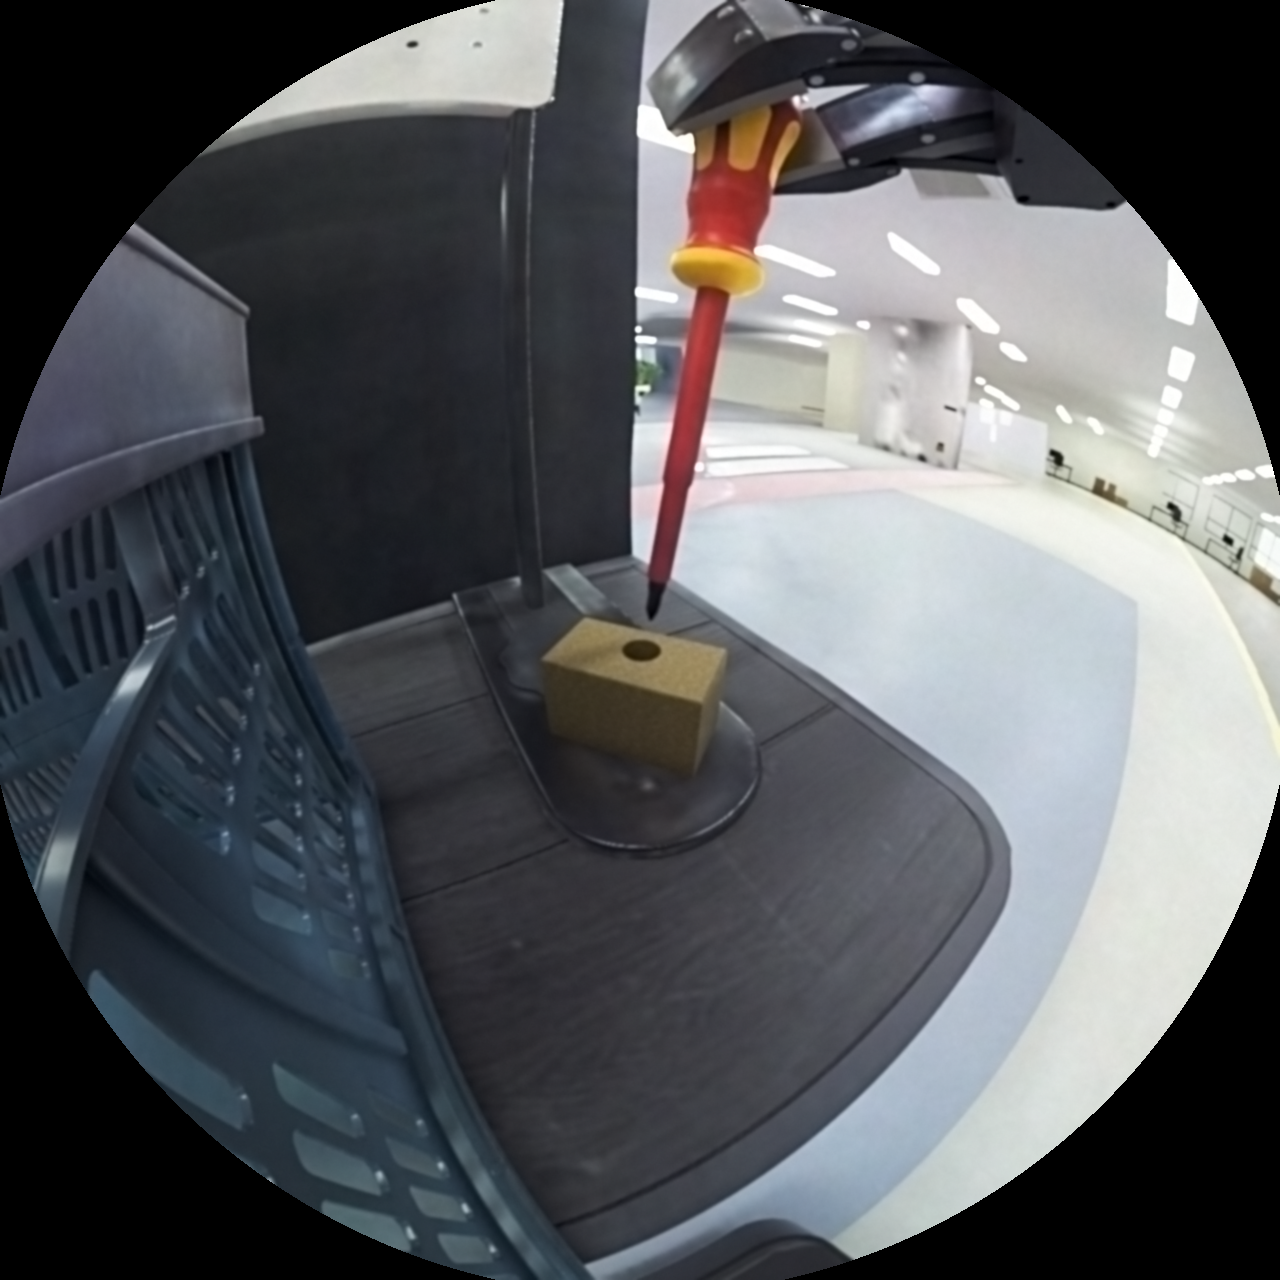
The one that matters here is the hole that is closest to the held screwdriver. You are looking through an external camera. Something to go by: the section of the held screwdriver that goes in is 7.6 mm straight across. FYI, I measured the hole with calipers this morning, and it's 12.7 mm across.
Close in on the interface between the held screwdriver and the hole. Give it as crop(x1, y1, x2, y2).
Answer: crop(570, 520, 720, 670)
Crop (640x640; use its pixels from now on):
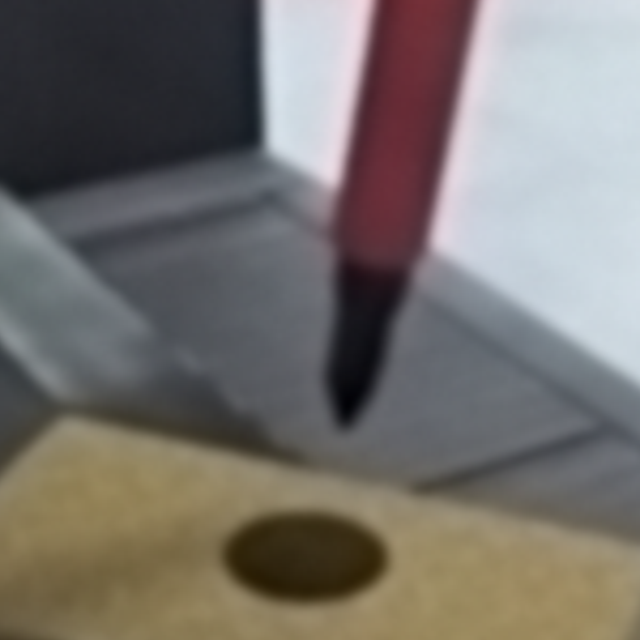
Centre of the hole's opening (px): [305, 555]
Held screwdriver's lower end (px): [344, 427]
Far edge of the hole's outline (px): [306, 510]
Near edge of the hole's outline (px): [304, 604]
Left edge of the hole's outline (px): [220, 554]
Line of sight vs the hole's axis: 56°
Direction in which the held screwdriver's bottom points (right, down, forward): [-0.16, 0.85, 0.51]
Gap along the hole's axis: 6.3 mm
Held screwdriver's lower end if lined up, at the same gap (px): [306, 483]
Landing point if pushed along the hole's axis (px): [342, 497]
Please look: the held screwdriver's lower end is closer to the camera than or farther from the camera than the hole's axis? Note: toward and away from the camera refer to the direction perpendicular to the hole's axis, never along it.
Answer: Farther
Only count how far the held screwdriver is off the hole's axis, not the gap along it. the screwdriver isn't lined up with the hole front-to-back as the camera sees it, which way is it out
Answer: back, away from the camera
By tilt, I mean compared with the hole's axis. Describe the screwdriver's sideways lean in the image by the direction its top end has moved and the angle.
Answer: Right, 9°
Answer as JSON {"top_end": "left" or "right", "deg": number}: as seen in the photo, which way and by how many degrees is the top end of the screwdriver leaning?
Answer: {"top_end": "right", "deg": 9}
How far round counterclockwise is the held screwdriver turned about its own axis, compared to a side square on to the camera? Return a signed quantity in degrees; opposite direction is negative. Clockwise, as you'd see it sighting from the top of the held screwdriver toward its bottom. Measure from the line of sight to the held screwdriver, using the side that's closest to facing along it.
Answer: -6
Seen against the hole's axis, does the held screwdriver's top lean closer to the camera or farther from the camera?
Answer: Farther
